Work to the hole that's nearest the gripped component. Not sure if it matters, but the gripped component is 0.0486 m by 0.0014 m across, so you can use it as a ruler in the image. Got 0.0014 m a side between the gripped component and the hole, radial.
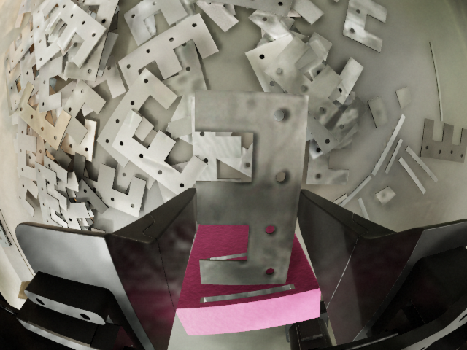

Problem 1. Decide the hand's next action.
Swing the gripped component's rear end 12° to the left and 3° further from the camera, pivoting on its leading end. Shift the gripped component 1.6 mm nearer to the camera. Then guide it straight in.
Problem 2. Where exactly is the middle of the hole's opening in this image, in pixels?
x=246, y=294
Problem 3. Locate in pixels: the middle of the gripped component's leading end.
x=243, y=284
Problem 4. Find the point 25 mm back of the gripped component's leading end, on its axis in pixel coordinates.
x=245, y=249
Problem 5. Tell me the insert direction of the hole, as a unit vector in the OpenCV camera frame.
[0.19, 0.95, 0.26]
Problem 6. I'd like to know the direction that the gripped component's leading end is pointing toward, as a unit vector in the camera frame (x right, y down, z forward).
[-0.02, 0.96, 0.29]
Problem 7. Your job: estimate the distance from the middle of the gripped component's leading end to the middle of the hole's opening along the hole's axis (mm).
7.6
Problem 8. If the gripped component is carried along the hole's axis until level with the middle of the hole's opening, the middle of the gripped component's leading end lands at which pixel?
x=245, y=293
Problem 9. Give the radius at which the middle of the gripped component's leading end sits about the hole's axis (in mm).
1.6
